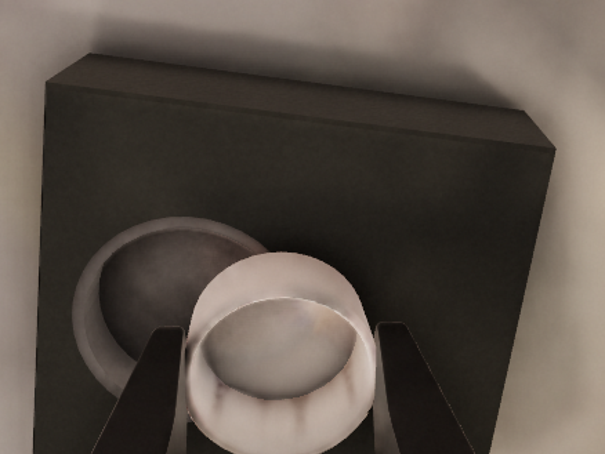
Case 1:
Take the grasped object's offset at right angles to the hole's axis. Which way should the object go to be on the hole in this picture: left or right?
left
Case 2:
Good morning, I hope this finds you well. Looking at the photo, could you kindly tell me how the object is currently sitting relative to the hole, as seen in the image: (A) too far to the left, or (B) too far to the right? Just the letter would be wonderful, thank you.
B
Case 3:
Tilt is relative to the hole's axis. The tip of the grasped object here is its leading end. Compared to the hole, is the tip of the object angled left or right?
Left.
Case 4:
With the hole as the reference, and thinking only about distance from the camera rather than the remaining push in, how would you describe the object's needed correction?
Further from the camera
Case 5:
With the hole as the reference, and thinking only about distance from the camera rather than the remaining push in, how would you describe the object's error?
Closer to the camera than the target
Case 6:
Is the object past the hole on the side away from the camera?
No
